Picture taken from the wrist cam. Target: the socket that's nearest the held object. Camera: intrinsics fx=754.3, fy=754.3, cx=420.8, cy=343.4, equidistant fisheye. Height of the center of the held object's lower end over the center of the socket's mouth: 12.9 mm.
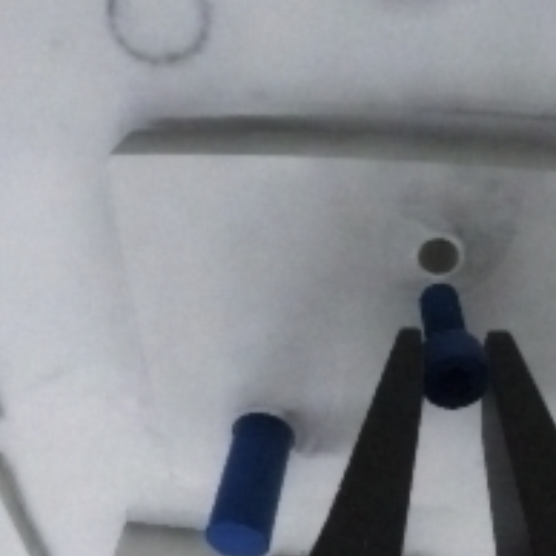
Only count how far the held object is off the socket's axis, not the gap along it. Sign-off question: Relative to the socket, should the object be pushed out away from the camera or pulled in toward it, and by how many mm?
In toward the camera, 2.2 mm
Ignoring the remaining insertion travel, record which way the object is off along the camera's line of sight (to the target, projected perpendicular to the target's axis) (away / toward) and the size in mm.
Away, 2.2 mm
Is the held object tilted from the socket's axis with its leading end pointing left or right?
left
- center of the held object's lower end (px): (438, 298)
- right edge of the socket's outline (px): (458, 257)
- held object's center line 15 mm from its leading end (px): (447, 340)
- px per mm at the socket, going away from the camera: 3.9
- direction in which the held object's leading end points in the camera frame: [-0.09, -0.59, 0.80]
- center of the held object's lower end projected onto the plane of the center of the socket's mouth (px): (439, 265)
